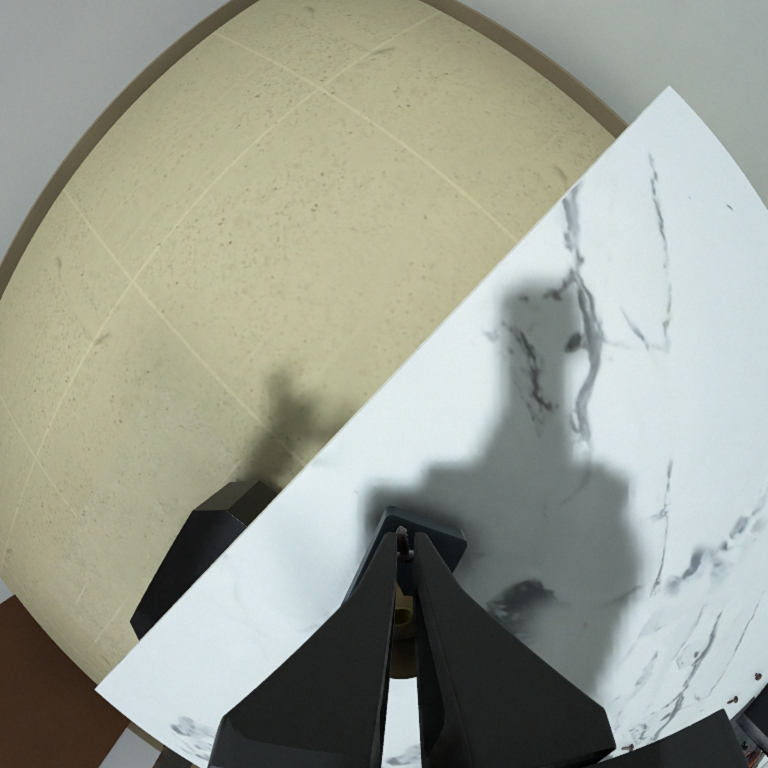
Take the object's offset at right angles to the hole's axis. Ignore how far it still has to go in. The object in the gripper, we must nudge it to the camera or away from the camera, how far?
To the camera, 4.1 mm.

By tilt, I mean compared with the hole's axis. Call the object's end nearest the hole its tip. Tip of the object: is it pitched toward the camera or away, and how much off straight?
Toward, 6°

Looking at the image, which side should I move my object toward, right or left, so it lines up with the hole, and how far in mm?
Left, 4.4 mm

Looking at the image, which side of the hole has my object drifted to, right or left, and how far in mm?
Right, 4.4 mm
